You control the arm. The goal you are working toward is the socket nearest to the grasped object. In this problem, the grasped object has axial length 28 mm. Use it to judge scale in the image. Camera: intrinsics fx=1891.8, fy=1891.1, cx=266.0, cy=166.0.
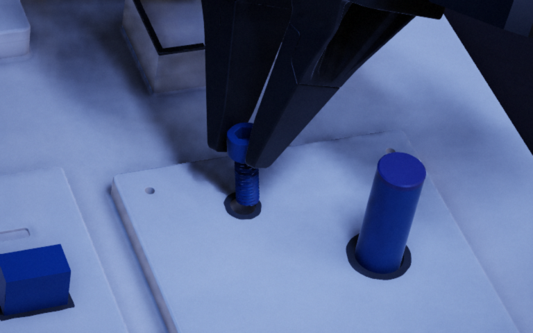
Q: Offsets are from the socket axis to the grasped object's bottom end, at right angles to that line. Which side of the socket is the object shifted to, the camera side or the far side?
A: The far side, 1.7 mm.
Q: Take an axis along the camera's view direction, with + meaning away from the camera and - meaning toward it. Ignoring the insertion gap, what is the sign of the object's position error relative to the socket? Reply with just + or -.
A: +
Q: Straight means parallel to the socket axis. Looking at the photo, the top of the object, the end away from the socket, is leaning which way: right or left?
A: left
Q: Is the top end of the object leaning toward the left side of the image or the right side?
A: Left side
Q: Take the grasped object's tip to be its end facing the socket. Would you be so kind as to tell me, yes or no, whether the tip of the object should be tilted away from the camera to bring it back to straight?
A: Yes
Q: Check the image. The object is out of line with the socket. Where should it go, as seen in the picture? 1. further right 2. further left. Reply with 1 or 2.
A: 2
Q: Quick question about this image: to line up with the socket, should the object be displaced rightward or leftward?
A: It should be displaced leftward.
